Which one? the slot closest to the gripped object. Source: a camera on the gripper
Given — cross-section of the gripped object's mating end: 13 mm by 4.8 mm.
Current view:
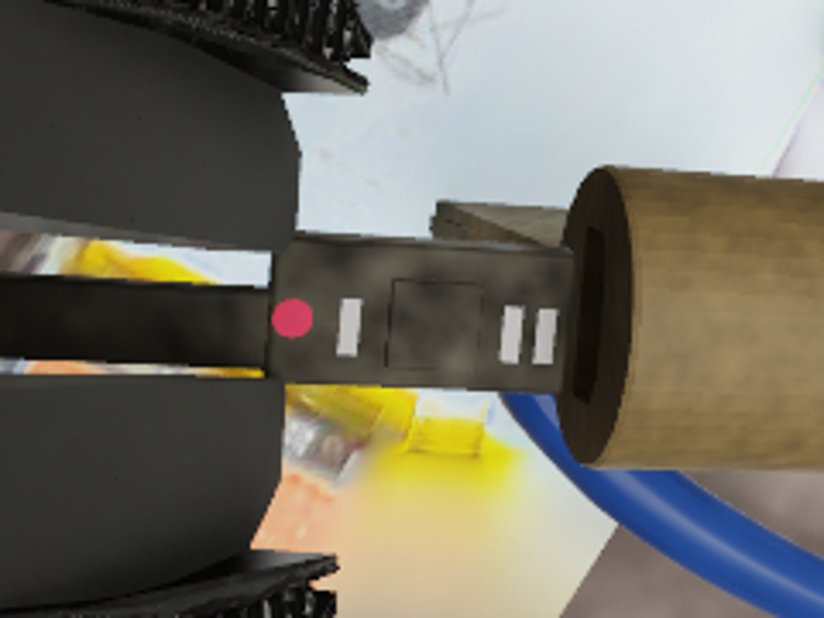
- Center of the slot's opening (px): (590, 316)
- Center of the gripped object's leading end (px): (566, 320)
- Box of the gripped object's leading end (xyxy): [556, 248, 577, 393]
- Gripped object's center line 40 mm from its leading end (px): (95, 296)
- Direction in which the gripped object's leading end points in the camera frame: [0.94, 0.06, 0.34]
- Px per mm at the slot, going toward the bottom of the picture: 11.1
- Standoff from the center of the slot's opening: 2 mm
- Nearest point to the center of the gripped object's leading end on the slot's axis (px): (567, 314)
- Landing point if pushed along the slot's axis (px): (589, 322)
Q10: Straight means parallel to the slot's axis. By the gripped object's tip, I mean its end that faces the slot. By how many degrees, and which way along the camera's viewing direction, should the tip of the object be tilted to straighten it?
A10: 4° away from the camera
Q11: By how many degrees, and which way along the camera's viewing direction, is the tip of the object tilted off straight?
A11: 4° toward the camera
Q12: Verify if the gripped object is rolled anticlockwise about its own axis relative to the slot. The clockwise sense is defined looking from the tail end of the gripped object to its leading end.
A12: No
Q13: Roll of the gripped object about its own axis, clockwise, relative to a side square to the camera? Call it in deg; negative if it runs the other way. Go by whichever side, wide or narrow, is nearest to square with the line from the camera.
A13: +14
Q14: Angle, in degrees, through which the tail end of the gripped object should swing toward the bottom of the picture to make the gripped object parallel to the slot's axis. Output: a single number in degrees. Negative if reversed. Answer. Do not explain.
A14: 0
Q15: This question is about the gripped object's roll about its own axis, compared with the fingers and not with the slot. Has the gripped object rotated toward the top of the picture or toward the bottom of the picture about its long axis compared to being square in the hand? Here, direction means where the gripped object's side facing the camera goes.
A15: Down
